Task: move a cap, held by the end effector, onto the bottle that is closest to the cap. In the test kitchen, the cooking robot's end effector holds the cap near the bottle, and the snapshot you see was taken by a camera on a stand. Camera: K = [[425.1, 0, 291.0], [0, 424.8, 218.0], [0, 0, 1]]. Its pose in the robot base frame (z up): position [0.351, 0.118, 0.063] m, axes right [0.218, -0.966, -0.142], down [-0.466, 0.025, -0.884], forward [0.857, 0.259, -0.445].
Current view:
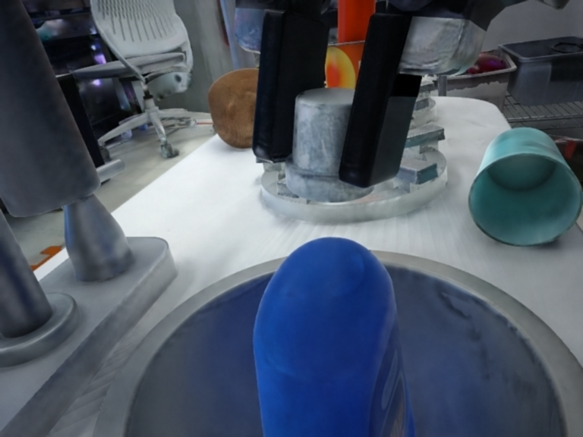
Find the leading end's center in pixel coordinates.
(330, 182)
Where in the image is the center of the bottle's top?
(323, 248)
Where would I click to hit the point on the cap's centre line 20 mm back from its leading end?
(332, 112)
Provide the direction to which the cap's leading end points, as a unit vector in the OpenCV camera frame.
[0.02, 0.86, 0.50]
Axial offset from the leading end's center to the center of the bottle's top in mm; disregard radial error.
20.9 mm
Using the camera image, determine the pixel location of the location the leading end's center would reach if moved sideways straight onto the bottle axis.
(315, 185)
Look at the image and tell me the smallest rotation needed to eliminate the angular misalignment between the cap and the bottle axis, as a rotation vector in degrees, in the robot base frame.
[-8, 2, 0]
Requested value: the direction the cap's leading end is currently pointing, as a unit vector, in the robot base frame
[0.03, 0.13, -0.99]
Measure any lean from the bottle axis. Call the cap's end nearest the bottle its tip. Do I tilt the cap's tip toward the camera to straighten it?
Yes.
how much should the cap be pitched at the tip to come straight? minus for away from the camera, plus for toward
+3°
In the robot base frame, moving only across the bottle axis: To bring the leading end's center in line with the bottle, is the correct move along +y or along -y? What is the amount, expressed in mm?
+y, 4.1 mm
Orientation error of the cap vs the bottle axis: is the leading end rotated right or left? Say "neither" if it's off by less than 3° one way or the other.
left
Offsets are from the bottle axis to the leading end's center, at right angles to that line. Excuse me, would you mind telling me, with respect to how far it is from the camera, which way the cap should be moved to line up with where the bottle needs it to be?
Nearer the camera
